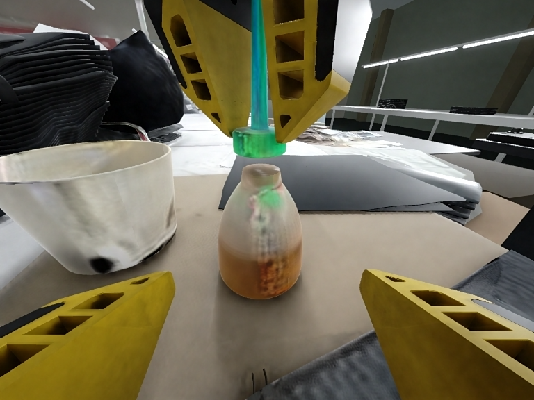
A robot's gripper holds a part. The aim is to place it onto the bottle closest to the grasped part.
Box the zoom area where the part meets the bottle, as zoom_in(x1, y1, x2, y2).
zoom_in(130, 0, 420, 290)
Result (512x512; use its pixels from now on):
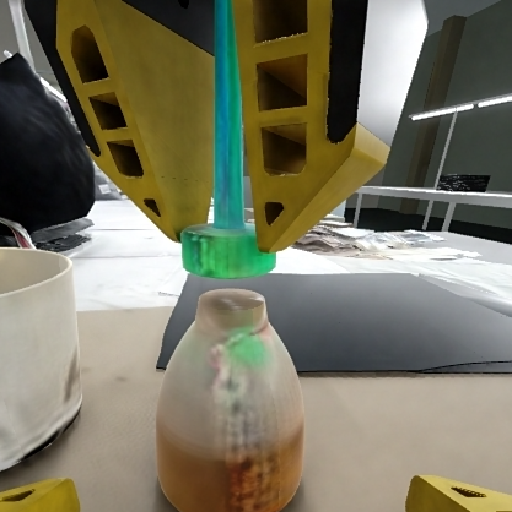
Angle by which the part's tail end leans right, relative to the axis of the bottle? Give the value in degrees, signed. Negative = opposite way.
-1
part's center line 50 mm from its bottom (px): (226, 81)
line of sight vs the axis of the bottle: 71 deg
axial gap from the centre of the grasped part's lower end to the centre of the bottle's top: 12.0 mm
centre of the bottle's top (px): (231, 298)
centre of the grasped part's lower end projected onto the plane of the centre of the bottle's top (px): (229, 299)
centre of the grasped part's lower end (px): (229, 266)
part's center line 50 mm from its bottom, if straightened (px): (230, 82)
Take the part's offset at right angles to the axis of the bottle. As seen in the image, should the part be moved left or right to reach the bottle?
Right
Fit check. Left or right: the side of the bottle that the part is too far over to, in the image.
Left
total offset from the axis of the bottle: 1.6 mm
